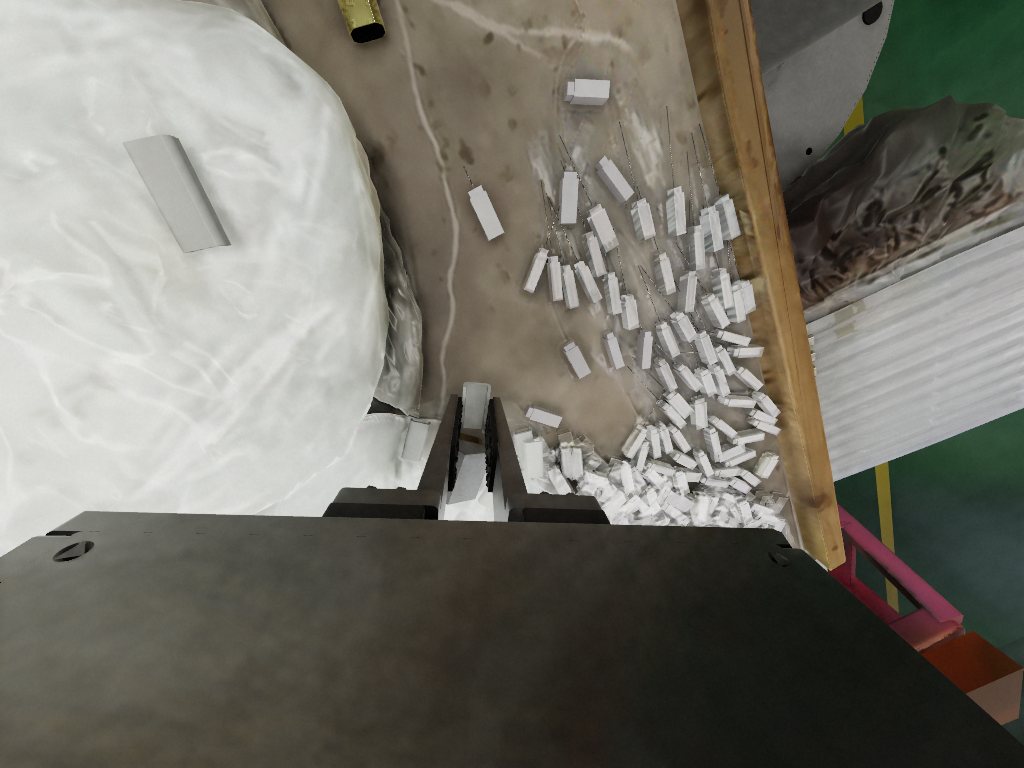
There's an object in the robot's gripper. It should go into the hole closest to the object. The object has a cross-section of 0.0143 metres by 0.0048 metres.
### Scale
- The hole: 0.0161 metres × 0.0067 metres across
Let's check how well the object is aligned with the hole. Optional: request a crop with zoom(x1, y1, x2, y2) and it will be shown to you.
zoom(410, 370, 510, 470)
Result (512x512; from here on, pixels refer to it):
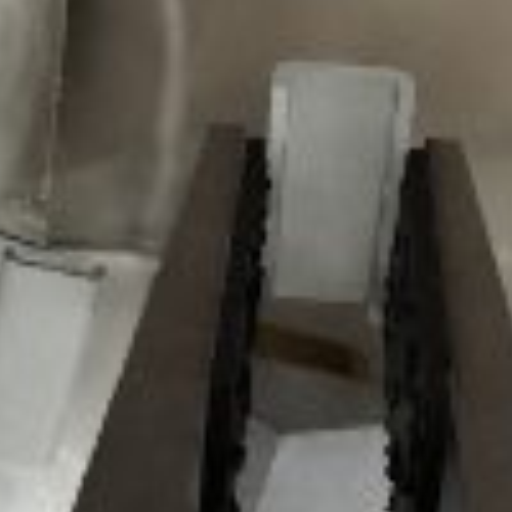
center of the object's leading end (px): [320, 304]
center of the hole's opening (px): [284, 345]
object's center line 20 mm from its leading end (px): [334, 166]
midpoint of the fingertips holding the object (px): [328, 234]
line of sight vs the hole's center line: 61.1°
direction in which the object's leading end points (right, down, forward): [-0.15, 0.81, 0.57]
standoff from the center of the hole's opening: 0.0047 m
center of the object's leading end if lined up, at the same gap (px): [296, 309]
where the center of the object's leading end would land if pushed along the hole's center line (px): [308, 340]
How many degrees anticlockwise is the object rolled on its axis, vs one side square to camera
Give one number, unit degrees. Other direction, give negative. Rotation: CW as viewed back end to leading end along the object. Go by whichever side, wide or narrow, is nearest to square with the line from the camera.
2.0
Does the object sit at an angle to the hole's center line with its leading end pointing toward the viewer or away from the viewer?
away
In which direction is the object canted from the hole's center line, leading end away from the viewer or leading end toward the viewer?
away
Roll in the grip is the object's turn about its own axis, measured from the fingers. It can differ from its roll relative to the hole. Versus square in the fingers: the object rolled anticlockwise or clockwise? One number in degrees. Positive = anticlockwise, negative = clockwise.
0.0
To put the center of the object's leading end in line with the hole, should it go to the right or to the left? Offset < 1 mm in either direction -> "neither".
left
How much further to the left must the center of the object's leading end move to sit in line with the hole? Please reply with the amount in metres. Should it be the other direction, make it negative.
0.0023
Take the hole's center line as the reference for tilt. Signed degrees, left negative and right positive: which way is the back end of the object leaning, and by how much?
-9.5°
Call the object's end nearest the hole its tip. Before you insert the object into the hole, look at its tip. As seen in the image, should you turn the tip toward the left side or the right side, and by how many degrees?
The left side, 9.5 degrees
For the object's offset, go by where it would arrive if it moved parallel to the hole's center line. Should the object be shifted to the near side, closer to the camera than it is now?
Yes
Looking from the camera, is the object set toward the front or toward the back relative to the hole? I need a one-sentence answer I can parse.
It is set toward the back.
